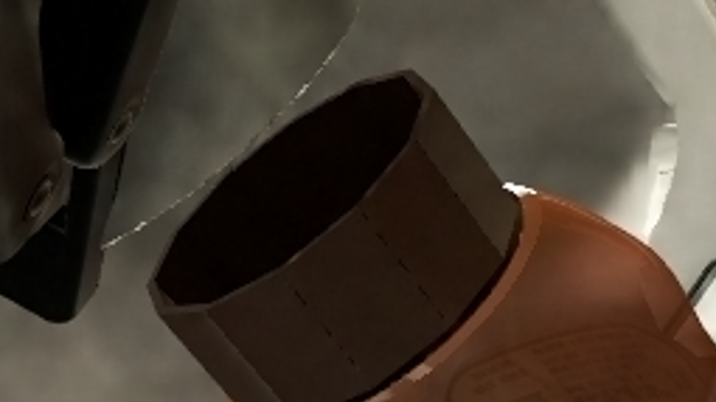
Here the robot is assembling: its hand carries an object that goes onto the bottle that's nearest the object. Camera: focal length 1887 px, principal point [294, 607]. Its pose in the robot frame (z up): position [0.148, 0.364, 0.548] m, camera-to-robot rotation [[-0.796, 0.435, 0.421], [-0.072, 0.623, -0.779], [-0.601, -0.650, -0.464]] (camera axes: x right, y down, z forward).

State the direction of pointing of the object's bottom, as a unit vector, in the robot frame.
[-0.01, 0.01, -1.00]

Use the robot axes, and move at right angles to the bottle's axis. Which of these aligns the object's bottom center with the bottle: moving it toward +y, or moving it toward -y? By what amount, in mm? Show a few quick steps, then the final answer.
Move to the right ≈ 3.3 mm, along [-0.94, -0.34, 0.00]
Move away from the viewer ≈ 0.2 mm, along [0.34, -0.94, 0.00]
y: 3.3 × -0.34 + 0.2 × -0.94 = -1.3 mm
Final answer: 1.3 mm -y

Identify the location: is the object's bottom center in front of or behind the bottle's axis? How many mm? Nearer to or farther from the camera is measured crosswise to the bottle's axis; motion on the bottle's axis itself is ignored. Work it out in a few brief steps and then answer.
Bottom at [196, 118], bottle at [285, 188]
Gap along the axis ≈ 15.1 mm
Pushed straight on, it lands at [266, 204]
Its miss has a component of 0.5 px toward the viewer
Scale that way ≈ 2.35 px/mm
Offset = 0.5 / 2.35 = 0.2 mm
Final answer: 0.2 mm in front

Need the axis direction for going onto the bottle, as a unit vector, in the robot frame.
[0.00, 0.00, -1.00]
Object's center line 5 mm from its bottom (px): [171, 88]
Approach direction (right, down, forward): [0.60, 0.65, 0.46]
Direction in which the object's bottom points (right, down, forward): [0.60, 0.66, 0.45]
